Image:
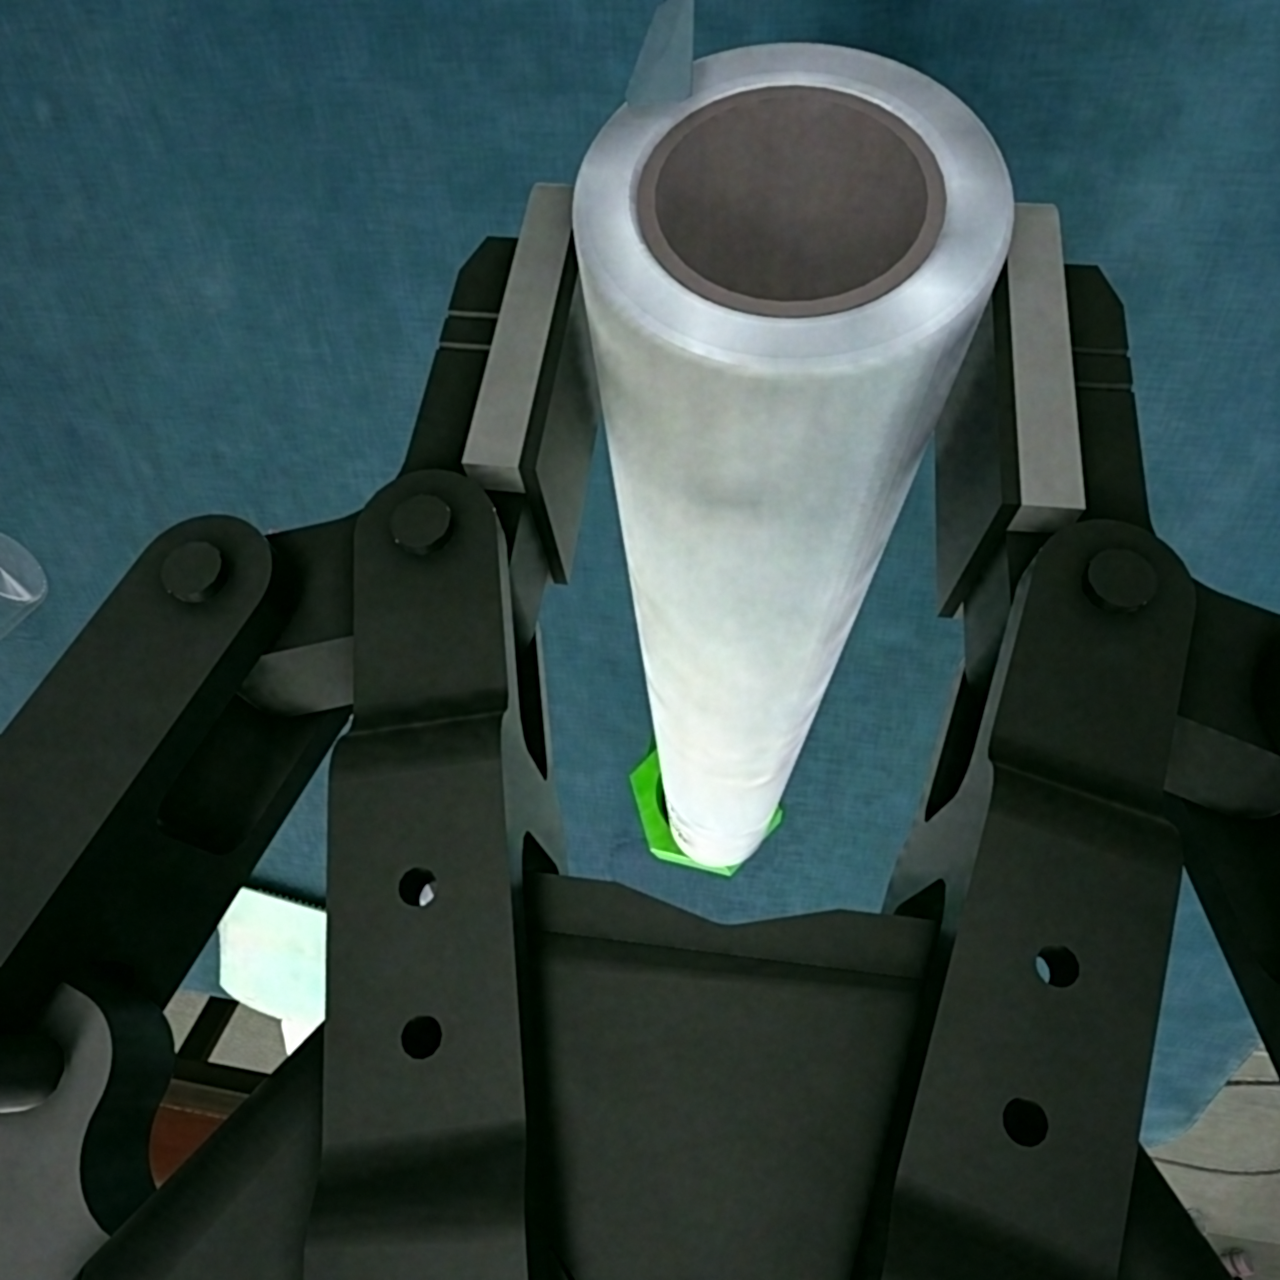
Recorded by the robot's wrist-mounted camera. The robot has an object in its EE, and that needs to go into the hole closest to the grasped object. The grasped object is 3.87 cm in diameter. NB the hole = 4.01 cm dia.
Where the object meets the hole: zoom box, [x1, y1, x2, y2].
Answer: [580, 700, 890, 1010]
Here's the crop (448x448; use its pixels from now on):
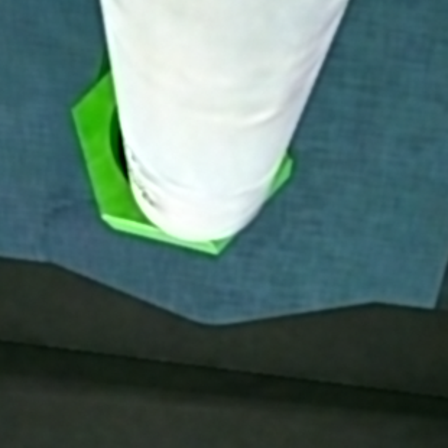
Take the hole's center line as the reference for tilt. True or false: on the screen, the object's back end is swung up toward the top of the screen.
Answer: True
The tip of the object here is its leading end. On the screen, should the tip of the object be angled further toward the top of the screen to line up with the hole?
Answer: Yes
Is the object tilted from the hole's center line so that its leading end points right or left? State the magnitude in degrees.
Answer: 4° left
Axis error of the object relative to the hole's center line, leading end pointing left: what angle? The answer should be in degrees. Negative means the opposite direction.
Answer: 4
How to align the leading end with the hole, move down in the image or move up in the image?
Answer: up
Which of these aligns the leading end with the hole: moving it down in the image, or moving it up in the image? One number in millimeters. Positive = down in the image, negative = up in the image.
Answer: -10.8
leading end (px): (199, 170)
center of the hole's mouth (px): (179, 133)
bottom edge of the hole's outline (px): (181, 205)
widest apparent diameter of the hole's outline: 142 px
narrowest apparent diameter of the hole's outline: 141 px
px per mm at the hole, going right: 3.5
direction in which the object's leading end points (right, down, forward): [0.06, 0.36, 0.93]
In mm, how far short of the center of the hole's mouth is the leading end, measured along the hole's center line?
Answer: Can't tell exactly when looking along the axis: probably 0 to 34 mm. A side view would help.
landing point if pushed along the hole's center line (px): (200, 171)
